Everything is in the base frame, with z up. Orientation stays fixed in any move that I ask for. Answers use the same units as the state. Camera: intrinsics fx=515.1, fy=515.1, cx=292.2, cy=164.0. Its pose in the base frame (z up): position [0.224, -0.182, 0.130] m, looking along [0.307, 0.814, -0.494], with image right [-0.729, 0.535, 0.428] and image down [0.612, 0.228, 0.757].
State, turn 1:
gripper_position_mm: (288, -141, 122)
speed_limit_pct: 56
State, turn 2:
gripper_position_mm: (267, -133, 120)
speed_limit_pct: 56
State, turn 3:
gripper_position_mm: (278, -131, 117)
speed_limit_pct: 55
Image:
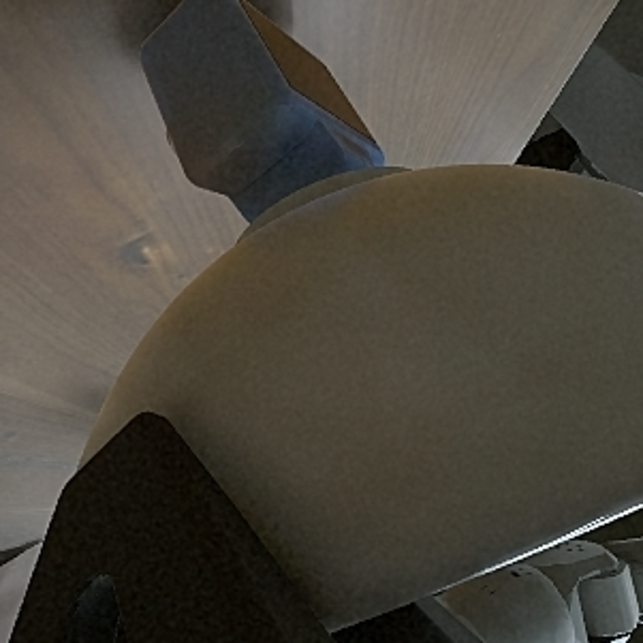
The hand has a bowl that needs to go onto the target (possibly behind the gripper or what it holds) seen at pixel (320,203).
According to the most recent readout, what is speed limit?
55%
